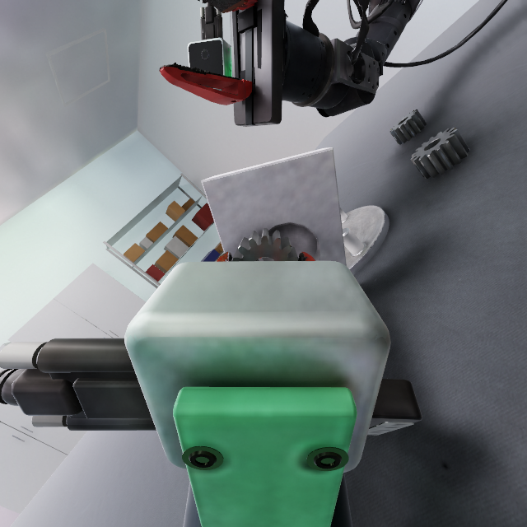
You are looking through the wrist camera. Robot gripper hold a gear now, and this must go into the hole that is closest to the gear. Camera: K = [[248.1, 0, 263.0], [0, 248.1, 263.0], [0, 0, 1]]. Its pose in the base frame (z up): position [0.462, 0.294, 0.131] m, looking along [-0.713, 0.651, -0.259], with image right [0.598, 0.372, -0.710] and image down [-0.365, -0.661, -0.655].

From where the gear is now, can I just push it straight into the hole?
Not yet. Tilt the gear's rear end 6° away from the camera, pivoting on its leading end. Shift the gear 16.4 mm right. Then slide it straight in.
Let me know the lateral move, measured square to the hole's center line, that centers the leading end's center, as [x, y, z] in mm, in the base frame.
[11.2, 6.0, -10.4]
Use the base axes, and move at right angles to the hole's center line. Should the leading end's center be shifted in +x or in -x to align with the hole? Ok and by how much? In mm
+x, 11.2 mm
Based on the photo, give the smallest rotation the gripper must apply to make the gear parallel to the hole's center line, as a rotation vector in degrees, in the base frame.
[3, 2, -5]
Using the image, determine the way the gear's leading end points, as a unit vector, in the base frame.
[-0.55, 0.83, -0.06]
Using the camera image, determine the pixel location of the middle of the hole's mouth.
(288,253)
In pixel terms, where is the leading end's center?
(266,257)
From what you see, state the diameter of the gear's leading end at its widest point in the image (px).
59 px
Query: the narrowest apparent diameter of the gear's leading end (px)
57 px
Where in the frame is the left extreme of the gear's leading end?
(236,258)
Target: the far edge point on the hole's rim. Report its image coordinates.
(288,281)
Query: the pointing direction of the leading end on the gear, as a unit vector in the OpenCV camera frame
[0.03, -0.31, 0.95]
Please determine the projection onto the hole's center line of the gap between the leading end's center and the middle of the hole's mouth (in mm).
4.3 mm
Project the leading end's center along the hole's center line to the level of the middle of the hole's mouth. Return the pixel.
(266,255)
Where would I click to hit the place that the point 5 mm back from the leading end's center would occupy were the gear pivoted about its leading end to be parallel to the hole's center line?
(265,260)
